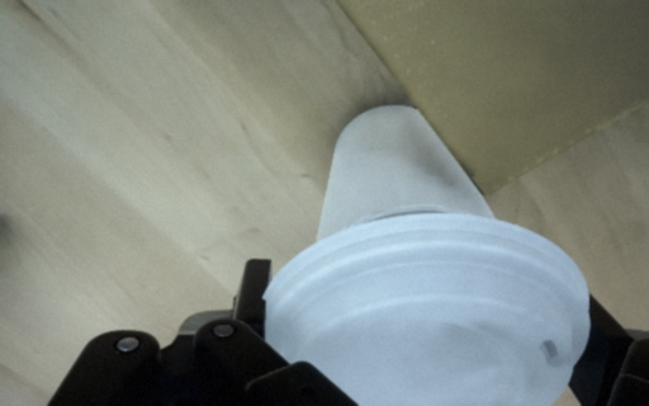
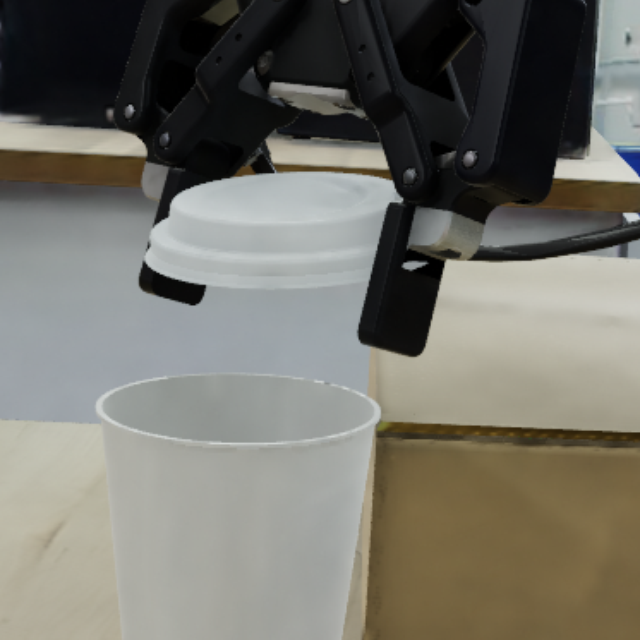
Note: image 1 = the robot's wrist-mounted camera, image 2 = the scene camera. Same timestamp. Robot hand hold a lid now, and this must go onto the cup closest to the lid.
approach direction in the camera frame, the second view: [-0.05, 0.98, 0.17]

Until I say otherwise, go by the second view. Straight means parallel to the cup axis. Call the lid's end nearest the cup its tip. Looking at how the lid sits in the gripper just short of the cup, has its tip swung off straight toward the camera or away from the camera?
Its tip has swung 4.8° away from the camera.

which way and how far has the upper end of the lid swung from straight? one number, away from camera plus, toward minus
-4.8°
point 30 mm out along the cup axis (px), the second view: (243, 297)
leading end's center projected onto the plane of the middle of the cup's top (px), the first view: (403, 233)
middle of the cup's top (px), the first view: (413, 295)
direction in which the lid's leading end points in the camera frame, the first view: [0.02, -0.67, 0.74]
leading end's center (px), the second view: (294, 249)
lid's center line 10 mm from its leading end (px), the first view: (423, 364)
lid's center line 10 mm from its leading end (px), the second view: (293, 215)
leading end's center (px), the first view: (419, 330)

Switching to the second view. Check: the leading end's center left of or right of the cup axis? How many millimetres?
14 mm right

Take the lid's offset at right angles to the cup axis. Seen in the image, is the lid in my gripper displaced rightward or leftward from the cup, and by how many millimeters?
Rightward, 14 mm

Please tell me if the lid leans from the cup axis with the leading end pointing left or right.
right

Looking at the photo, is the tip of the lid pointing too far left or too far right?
It's pointing too far right.
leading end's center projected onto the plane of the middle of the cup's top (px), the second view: (289, 385)
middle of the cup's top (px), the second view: (239, 405)
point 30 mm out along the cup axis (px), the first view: (425, 367)

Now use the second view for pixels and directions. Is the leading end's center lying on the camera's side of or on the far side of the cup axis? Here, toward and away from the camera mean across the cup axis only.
far side
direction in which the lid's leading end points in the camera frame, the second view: [0.01, 0.96, 0.26]

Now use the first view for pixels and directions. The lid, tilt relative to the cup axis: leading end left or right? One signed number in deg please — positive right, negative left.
1.5
